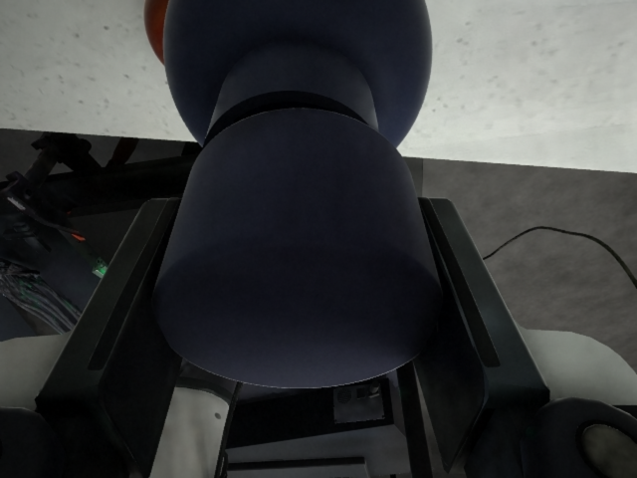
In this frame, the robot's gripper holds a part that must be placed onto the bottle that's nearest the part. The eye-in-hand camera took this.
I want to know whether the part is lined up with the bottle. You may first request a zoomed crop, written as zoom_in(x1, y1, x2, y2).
zoom_in(110, 80, 490, 460)
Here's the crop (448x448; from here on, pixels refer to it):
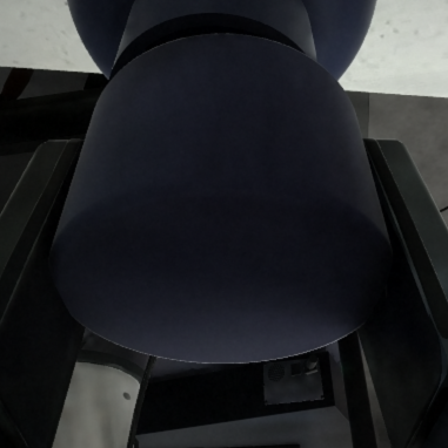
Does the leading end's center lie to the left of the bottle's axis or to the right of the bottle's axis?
right
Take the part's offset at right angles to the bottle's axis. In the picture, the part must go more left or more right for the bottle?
More left
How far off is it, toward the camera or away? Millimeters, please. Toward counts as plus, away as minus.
-1.6 mm
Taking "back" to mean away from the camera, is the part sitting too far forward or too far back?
too far back
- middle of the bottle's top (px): [216, 113]
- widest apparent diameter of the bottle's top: 218 px
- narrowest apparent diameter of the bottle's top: 172 px
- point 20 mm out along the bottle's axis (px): [211, 202]
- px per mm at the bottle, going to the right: 5.9
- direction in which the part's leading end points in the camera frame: [-0.02, -0.74, 0.67]
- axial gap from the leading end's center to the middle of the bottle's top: 6.8 mm
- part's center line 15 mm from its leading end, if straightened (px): [224, 220]
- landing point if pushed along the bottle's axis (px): [227, 121]
